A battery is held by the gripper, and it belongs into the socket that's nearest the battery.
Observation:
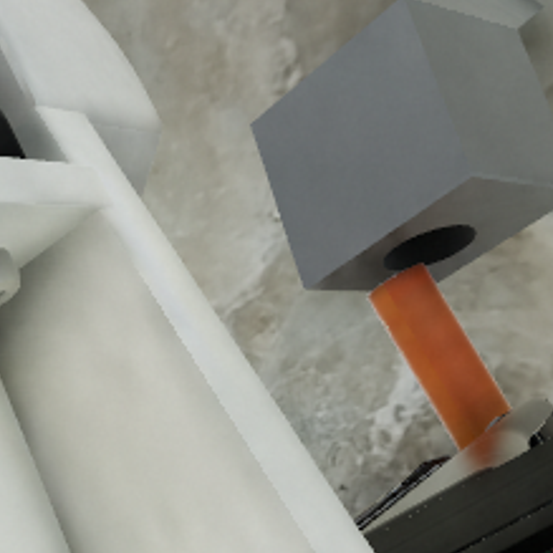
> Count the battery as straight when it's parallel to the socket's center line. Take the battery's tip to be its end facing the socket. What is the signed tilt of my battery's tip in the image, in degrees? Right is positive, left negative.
-11°
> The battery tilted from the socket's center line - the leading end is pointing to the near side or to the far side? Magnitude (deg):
14 deg to the near side
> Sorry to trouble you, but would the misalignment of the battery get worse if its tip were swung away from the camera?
No
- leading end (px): (393, 277)
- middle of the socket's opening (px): (429, 248)
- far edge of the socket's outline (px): (434, 263)
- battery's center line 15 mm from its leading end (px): (442, 359)
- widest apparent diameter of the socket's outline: 99 px
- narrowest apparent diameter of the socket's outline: 32 px
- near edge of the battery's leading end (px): (393, 274)
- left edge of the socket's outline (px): (382, 265)
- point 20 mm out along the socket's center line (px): (472, 364)
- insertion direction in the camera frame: [-0.31, -0.89, 0.33]
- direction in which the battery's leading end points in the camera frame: [-0.51, -0.85, 0.10]
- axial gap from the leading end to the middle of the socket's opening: 2 mm
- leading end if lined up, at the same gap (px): (434, 262)
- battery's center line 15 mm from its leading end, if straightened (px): (424, 364)
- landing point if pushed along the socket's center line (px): (388, 263)
